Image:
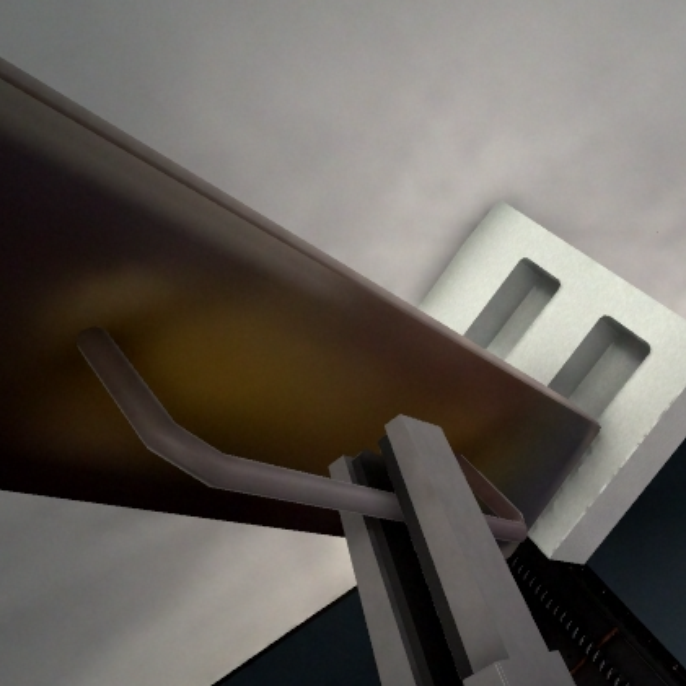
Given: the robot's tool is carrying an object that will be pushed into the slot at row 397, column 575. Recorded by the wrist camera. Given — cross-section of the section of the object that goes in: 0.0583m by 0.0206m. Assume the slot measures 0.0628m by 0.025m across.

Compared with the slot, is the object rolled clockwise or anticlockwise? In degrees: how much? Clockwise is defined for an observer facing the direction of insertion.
Anticlockwise, 3.3°
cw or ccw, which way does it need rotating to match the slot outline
cw
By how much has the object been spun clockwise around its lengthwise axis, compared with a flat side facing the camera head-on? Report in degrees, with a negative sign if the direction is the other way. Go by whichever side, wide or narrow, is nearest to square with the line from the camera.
19.4
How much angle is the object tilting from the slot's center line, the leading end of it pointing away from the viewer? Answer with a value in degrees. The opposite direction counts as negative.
1.7
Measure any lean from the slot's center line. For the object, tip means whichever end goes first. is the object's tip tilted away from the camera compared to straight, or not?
yes
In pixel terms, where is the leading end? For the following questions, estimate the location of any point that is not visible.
(537, 477)
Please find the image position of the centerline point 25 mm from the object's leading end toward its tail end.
(502, 465)
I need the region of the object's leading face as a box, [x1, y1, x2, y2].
[473, 397, 604, 561]
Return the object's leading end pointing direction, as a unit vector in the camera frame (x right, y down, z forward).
[0.51, 0.33, 0.79]
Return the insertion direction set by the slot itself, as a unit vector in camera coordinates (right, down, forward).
[0.54, 0.33, 0.78]
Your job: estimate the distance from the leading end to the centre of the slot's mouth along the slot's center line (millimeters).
2.6 mm
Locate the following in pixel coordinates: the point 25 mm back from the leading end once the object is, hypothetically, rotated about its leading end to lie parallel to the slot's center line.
(500, 465)
